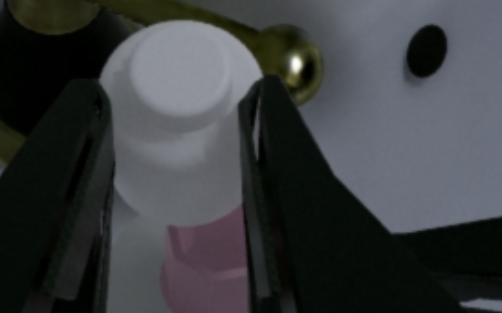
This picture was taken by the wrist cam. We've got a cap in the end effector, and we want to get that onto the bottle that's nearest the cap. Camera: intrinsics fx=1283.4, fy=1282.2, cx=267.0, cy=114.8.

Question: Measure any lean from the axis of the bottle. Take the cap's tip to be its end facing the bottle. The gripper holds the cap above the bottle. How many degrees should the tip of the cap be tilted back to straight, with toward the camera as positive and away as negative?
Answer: +7°
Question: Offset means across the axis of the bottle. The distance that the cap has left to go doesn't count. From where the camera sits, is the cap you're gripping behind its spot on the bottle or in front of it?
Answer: Behind
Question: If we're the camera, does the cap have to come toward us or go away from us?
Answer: toward us
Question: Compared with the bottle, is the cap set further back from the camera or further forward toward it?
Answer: Further back
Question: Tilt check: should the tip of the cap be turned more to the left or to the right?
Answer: left
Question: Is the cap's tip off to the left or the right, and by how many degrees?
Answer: The right, 2°
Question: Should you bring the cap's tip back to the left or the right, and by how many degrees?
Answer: The left, 2°
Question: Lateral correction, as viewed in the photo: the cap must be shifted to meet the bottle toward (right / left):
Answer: Right
